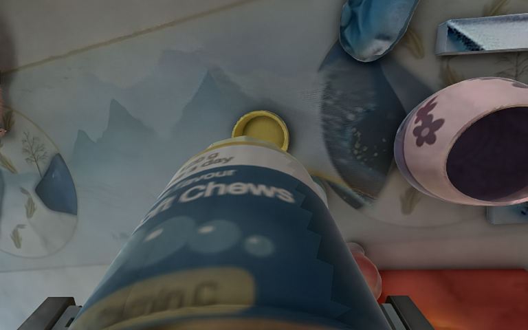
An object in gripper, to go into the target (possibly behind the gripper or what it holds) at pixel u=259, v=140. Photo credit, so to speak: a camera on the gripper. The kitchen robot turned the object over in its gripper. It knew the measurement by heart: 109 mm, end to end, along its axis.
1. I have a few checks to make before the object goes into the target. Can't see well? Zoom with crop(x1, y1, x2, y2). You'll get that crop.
crop(60, 20, 370, 330)
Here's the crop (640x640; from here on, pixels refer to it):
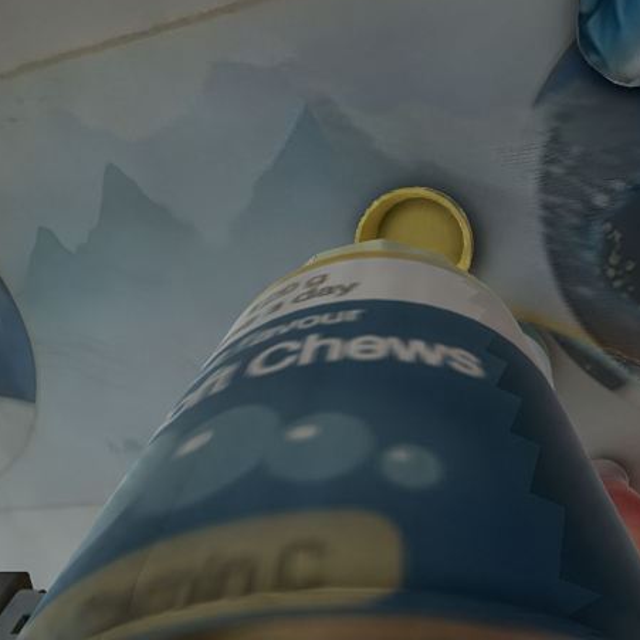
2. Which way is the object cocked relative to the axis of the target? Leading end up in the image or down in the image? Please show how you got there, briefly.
Leading end at [379, 350]
50 mm back along its center line: [374, 508]
If it were straight, that would be at [293, 473]
The difference has a component of 33.5 px down in the image
At about 6.0 px/mm, that's 33.5 / 6.0 = 5.6 mm
Its rear end leans asin(5.6 / 50) = 6° that way, so its leading end points up in the image
So: Up
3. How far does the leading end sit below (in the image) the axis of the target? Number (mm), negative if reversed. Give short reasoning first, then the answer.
Leading end at [379, 350], target at [412, 248]
Gap along the axis ≈ 151.3 mm
Pushed straight in, it lands at [454, 243]
Its miss has a component of 6.0 px up in the image
Scale that way ≈ 1.96 px/mm
Offset = 6.0 / 1.96 = 3.1 mm
So: -3.1
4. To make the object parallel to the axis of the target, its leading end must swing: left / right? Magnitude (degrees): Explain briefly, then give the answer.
Leading end at [379, 350]
50 mm back along its center line: [374, 508]
If it were straight, that would be at [293, 473]
The difference has a component of 75.9 px right
At about 6.64 px/mm, that's 75.9 / 6.64 = 11.4 mm
Its rear end leans asin(11.4 / 50) = 13° that way, so its leading end points left
So: Right, 13°
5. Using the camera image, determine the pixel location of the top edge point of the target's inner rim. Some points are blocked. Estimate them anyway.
[412, 192]
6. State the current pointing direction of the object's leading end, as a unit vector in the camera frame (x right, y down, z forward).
[-0.06, -0.37, 0.93]
